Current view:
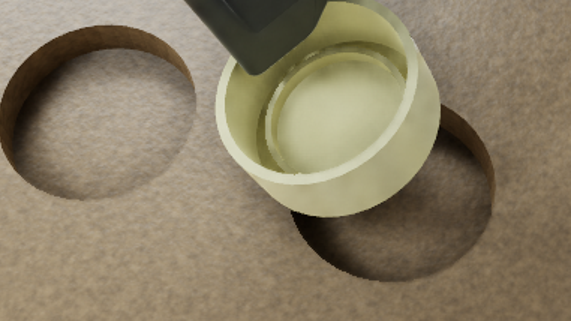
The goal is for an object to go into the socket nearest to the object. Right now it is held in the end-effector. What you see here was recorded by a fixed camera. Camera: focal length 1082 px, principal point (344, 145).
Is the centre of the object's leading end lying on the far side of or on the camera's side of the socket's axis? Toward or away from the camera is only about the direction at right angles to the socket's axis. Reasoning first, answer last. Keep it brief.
Lower end at (344, 125), socket at (390, 183)
Gap along the axis ≈ 9.0 mm
Pushed straight in, it lands at (346, 151)
Its miss has a component of 33.6 px away from the camera
Scale that way ≈ 5.68 px/mm
Offset = 33.6 / 5.68 = 5.9 mm
Answer: far side
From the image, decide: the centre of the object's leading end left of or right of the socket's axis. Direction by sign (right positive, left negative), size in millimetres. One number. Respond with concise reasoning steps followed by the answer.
Lower end at (344, 125), socket at (390, 183)
Gap along the axis ≈ 9.0 mm
Pushed straight in, it lands at (346, 151)
Its miss has a component of 43.3 px left
Scale that way ≈ 6.28 px/mm
Offset = 43.3 / 6.28 = 6.9 mm
Answer: -6.9
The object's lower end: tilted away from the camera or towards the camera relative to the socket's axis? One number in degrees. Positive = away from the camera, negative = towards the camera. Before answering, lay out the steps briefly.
Lower end at (344, 125)
10 mm back along its center line: (321, 94)
If it were straight, that would be at (341, 93)
The difference has a component of 0.8 px away from the camera
At about 6.02 px/mm, that's 0.8 / 6.02 = 0.1 mm
Its upper end leans asin(0.1 / 10) = 1° that way, so its lower end points towards the camera
Answer: -1
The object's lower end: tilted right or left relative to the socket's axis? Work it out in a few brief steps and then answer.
Lower end at (344, 125)
10 mm back along its center line: (321, 94)
If it were straight, that would be at (341, 93)
The difference has a component of 20.6 px left
At about 6.89 px/mm, that's 20.6 / 6.89 = 3.0 mm
Its upper end leans asin(3.0 / 10) = 17° that way, so its lower end points right
Answer: right
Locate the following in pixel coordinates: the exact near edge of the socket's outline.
(395, 282)
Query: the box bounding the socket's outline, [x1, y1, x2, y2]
[287, 92, 494, 281]
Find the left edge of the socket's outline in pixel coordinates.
(286, 187)
